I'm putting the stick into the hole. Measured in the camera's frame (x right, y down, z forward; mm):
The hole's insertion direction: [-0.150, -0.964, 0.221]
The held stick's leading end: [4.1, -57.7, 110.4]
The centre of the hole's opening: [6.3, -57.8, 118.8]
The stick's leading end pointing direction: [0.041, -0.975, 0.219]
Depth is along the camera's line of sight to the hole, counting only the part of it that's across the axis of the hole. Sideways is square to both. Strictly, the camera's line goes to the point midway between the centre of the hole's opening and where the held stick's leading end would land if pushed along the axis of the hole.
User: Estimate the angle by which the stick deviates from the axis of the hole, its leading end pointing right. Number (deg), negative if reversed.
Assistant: 11

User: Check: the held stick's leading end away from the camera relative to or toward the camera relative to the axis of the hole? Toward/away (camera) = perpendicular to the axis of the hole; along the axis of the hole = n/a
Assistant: toward

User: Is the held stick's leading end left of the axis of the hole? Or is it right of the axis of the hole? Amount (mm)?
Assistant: 1 mm left
